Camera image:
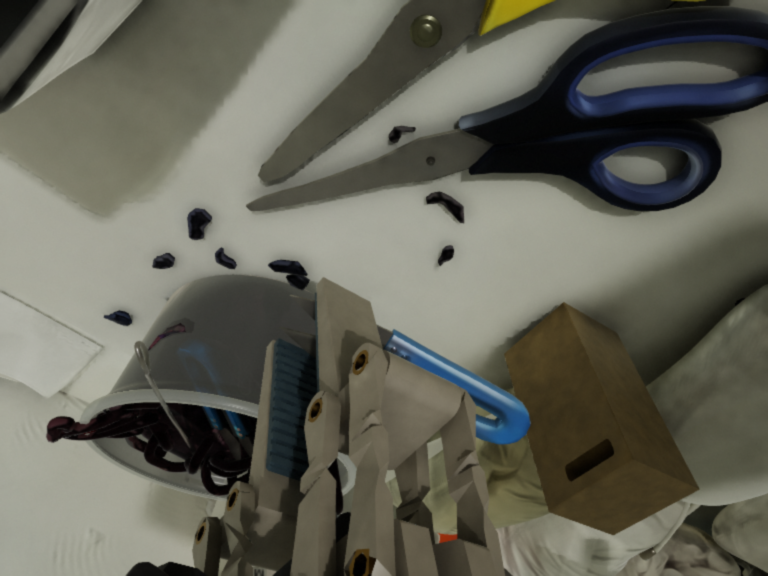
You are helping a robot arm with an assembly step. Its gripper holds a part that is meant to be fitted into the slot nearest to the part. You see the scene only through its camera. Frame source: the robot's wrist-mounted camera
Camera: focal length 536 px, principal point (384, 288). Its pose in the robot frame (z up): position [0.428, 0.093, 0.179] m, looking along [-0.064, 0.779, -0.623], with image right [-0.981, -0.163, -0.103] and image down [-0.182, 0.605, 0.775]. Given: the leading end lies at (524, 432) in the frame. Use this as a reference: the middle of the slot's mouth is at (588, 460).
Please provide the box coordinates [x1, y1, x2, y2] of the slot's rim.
[563, 437, 615, 482]
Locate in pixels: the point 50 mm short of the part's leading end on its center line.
(419, 377)
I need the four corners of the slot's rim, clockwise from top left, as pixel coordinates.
(563, 466), (608, 437), (615, 453), (569, 482)
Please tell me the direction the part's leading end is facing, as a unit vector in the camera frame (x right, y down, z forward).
[0.85, 0.47, 0.21]
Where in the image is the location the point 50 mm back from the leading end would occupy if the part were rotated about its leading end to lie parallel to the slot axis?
(425, 389)
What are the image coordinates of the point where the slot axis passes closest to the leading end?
(529, 434)
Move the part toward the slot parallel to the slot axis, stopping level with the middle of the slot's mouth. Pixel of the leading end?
(583, 457)
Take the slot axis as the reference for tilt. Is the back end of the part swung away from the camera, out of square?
Yes
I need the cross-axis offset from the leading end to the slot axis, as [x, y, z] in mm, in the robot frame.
[-1.0, -2.1, 1.9]
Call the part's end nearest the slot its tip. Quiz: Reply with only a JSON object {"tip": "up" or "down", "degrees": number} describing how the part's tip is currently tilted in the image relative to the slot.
{"tip": "down", "degrees": 4}
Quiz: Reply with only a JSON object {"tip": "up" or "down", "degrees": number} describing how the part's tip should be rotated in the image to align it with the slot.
{"tip": "up", "degrees": 4}
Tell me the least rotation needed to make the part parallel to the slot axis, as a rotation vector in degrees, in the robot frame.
[-4, -8, -6]
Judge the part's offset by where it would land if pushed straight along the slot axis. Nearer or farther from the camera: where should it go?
nearer
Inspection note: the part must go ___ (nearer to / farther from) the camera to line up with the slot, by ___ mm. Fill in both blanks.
Nearer to, 3 mm
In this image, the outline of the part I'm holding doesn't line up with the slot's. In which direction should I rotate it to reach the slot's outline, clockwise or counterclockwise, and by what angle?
Clockwise, 11°.
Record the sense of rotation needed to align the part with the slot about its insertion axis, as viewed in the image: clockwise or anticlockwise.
clockwise
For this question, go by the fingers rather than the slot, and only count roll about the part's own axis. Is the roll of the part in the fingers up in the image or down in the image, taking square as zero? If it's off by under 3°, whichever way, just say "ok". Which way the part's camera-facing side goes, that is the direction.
Up
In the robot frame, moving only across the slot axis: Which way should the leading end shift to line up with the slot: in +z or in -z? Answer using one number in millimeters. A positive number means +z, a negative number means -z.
2
